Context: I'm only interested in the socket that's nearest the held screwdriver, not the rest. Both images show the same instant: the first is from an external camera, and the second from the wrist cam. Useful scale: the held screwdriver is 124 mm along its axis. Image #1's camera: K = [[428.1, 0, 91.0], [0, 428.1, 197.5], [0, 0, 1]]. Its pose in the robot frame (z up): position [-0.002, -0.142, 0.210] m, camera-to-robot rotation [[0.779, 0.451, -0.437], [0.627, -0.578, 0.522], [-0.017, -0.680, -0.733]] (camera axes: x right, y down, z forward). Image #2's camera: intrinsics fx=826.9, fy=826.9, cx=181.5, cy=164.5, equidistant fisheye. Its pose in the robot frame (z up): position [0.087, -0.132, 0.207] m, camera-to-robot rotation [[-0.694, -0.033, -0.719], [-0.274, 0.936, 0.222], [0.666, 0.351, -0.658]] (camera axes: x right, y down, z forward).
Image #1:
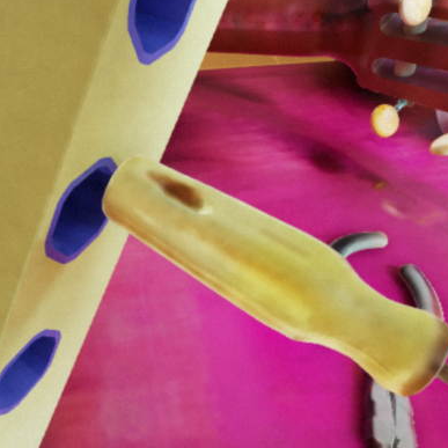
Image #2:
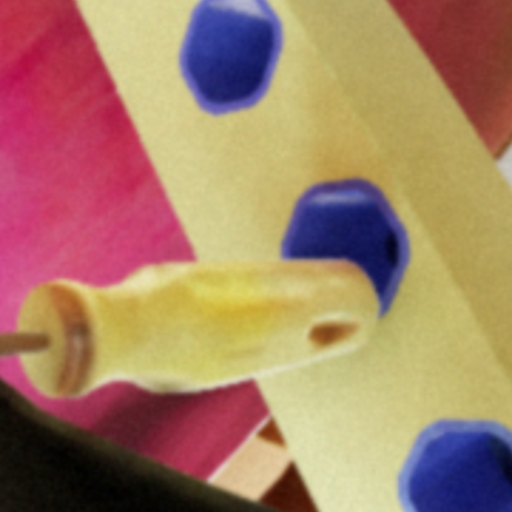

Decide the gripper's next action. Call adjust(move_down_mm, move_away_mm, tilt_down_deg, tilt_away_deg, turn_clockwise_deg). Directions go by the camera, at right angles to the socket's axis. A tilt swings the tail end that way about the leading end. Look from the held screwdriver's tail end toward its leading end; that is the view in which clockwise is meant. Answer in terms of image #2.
adjust(-9.9, 2.1, 1, -2, 0)
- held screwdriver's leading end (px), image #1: [121, 184]
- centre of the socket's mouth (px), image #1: [86, 212]
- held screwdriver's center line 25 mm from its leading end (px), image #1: [214, 239]
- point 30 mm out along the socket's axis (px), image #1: [193, 276]
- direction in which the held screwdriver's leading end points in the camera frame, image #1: [-0.78, -0.48, 0.40]
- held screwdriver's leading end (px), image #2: [343, 304]
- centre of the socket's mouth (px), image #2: [342, 252]
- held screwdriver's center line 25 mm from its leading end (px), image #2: [256, 316]
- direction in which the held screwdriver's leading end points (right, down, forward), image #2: [0.72, 0.05, 0.69]
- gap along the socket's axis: 5.0 mm
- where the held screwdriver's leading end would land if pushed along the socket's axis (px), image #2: [357, 302]
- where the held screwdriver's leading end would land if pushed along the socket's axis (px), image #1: [104, 175]
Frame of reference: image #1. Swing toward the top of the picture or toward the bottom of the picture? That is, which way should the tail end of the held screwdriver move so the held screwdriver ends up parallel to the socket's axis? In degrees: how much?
1.5° up
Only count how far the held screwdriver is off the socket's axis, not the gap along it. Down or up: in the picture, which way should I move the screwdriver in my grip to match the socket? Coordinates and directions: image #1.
down
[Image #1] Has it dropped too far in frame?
No
